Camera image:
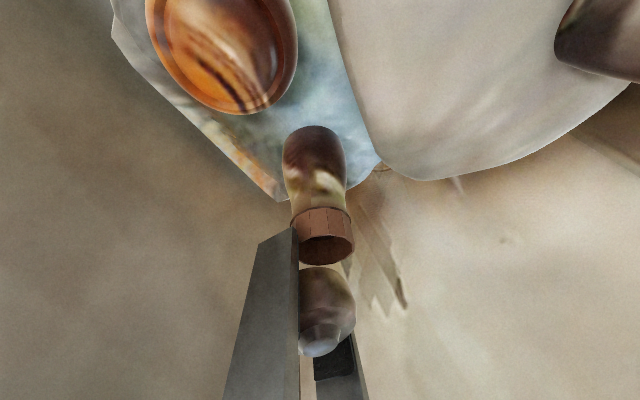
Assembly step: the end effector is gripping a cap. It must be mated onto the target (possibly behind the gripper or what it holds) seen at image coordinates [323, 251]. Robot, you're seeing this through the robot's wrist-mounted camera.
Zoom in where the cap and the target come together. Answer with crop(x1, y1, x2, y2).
crop(220, 200, 410, 390)
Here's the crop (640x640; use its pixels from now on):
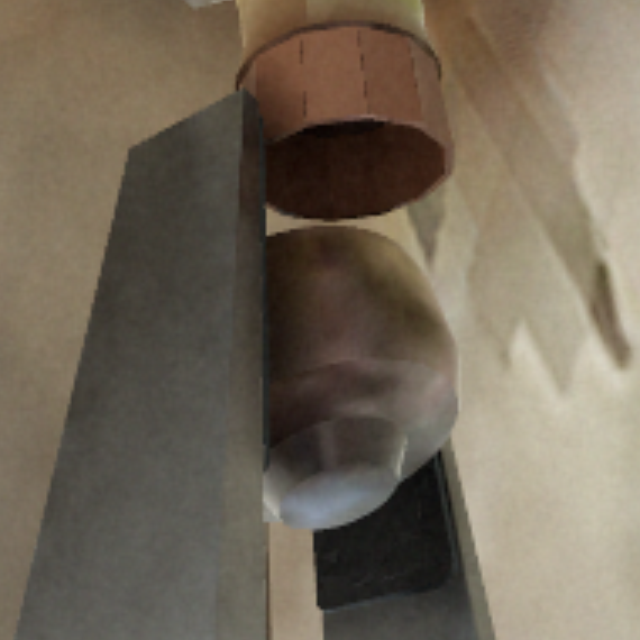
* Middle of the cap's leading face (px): [298, 317]
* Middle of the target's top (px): [347, 173]
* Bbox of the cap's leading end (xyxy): [164, 223, 423, 397]
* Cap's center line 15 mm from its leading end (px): [319, 411]
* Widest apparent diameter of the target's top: 216 px
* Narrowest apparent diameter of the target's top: 104 px
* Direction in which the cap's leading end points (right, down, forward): [-0.24, -0.51, 0.83]
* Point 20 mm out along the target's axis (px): [360, 293]
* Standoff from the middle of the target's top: 20.4 mm
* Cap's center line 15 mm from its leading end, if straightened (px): [304, 425]
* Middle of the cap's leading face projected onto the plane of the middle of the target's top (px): [292, 196]
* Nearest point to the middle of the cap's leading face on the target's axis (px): [360, 296]
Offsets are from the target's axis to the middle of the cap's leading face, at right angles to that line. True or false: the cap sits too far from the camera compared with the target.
True
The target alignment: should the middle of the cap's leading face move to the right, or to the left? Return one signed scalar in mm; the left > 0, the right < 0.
-9.8
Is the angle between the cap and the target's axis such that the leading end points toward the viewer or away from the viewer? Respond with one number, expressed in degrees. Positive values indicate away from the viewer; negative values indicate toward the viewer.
16
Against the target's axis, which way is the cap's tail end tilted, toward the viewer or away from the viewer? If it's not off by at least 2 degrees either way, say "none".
Toward
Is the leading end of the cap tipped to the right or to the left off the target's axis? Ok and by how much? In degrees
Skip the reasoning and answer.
9 degrees left
